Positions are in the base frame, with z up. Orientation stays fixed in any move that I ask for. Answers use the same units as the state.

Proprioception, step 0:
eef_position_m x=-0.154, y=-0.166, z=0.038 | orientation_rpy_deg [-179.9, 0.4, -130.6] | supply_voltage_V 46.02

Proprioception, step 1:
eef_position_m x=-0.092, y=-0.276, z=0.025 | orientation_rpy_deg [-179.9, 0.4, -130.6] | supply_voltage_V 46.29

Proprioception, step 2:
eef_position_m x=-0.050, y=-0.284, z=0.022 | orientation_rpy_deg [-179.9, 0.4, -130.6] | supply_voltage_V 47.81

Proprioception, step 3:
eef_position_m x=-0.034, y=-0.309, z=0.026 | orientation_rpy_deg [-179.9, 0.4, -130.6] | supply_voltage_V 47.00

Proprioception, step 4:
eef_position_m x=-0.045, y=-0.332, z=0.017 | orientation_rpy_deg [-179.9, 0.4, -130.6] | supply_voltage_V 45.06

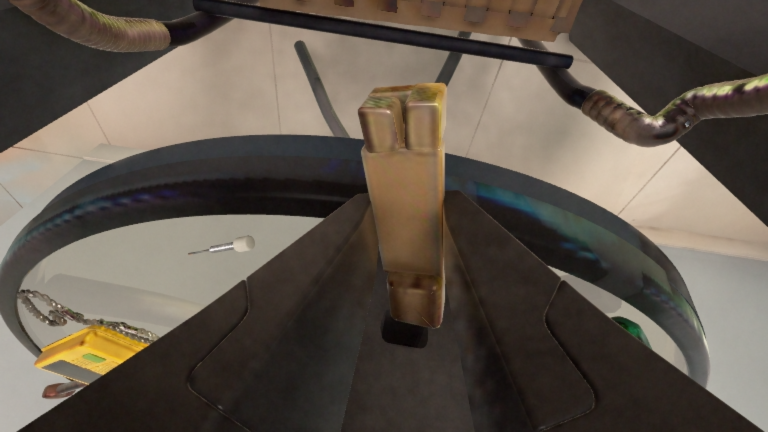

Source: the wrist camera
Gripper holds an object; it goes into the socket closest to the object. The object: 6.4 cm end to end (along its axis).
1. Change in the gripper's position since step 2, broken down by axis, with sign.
x=0.005, y=-0.048, z=-0.005
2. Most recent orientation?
[-179.9, 0.4, -130.6]
